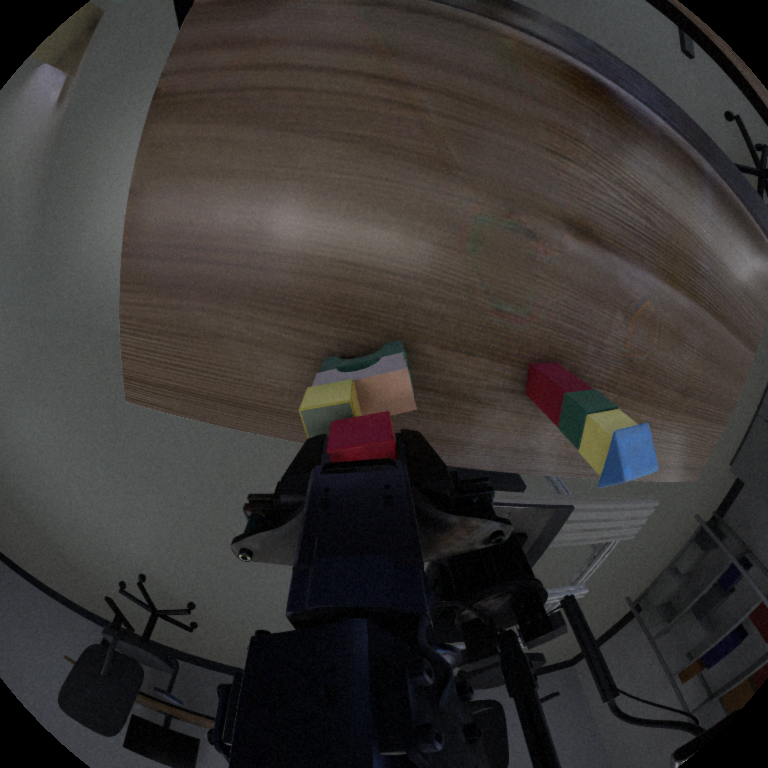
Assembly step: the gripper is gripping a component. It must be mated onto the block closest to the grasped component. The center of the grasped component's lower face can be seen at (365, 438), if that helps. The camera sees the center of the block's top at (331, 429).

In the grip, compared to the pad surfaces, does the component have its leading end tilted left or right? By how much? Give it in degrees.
0°
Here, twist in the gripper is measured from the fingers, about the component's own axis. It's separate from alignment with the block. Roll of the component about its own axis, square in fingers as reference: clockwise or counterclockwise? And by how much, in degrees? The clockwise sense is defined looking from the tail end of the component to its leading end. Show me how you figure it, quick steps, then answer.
Across its leading end, its midline runs from (337, 443) to (393, 433)
Square in the fingers, that would run from (336, 440) to (394, 436)
So it's rolled about 6° counterclockwise
So: 6° counterclockwise
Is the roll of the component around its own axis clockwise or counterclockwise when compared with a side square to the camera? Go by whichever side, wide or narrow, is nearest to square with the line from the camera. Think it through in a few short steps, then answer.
Across its leading end, its midline runs from (337, 443) to (393, 433)
Square to the camera, that would run from (336, 438) to (394, 438)
So it's rolled about 11° counterclockwise
So: Counterclockwise
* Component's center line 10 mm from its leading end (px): (365, 448)
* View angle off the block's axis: 31°
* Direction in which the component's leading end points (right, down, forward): [-0.05, -0.36, 0.93]
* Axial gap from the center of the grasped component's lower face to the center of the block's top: 5.2 mm
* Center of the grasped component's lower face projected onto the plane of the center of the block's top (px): (365, 433)
